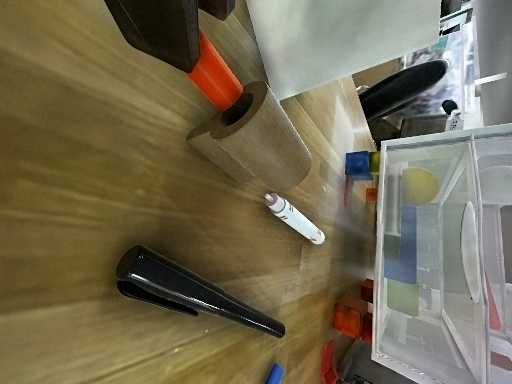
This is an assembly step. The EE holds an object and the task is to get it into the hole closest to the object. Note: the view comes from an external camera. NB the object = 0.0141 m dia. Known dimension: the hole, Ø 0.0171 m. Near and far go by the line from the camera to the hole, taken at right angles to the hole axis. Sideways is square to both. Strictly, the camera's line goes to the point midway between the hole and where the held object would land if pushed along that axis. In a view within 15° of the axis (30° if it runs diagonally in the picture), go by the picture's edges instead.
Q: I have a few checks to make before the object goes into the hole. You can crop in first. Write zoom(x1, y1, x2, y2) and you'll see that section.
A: zoom(170, 50, 270, 150)
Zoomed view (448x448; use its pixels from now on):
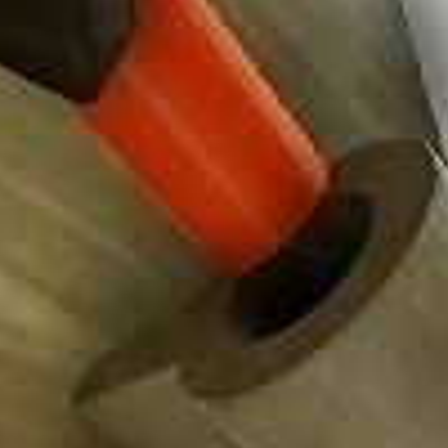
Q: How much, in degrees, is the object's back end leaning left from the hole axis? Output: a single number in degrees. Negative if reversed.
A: 0
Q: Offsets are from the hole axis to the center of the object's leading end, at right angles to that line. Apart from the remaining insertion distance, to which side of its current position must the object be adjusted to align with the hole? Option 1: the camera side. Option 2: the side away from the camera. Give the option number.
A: 1
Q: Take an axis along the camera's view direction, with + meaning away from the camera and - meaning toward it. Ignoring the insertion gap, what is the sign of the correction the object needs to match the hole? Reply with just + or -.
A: -
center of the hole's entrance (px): [296, 265]
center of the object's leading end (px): [272, 219]
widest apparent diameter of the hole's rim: 199 px
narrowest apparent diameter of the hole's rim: 80 px
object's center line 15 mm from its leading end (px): [155, 78]
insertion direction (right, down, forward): [0.57, 0.46, 0.68]
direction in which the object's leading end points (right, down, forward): [0.57, 0.46, 0.68]
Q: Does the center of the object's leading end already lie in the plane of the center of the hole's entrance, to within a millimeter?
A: yes
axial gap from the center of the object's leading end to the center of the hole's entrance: 0.1 mm
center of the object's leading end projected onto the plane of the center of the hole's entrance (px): [273, 220]
